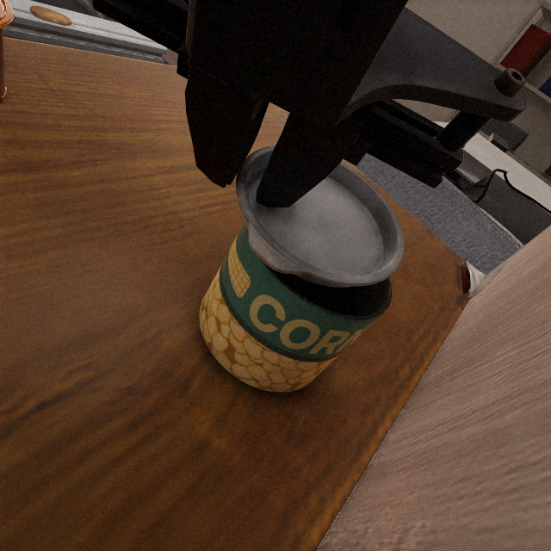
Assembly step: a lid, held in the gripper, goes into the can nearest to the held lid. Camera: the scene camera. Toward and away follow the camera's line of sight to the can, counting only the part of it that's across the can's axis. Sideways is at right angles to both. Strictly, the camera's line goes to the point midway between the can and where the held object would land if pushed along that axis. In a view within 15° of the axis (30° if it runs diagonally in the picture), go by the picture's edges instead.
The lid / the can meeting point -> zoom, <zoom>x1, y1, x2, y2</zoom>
<zoom>190, 90, 470, 370</zoom>
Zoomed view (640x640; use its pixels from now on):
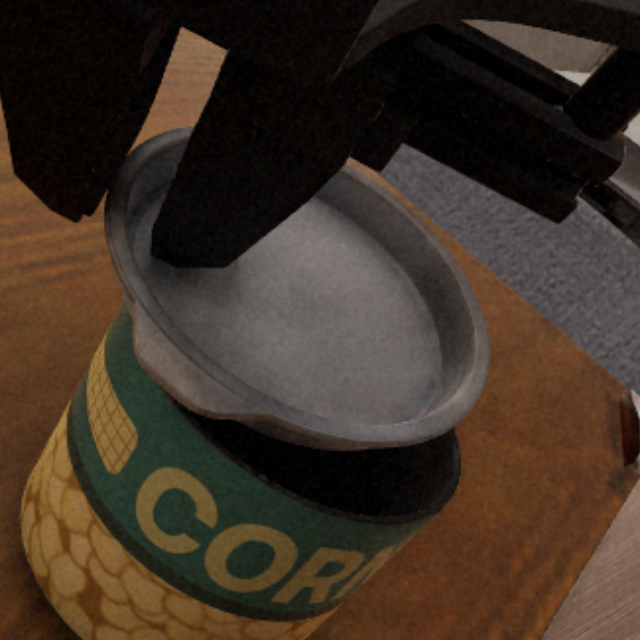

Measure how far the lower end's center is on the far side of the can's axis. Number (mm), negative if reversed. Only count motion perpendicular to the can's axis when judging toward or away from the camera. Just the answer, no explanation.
0

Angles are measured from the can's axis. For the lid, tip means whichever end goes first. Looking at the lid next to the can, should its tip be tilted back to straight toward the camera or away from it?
Its tip should be tilted back toward the camera.

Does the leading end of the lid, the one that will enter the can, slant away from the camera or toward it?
away

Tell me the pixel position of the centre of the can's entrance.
[303, 369]

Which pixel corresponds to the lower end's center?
[286, 300]

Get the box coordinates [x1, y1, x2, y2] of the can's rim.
[138, 251, 454, 516]

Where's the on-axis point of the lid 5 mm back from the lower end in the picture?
[300, 280]

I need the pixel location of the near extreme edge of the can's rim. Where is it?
[243, 462]

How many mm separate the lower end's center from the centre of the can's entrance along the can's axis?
9 mm

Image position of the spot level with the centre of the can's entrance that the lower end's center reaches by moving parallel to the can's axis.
[260, 338]

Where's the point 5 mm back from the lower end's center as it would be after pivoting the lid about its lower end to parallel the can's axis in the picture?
[302, 277]
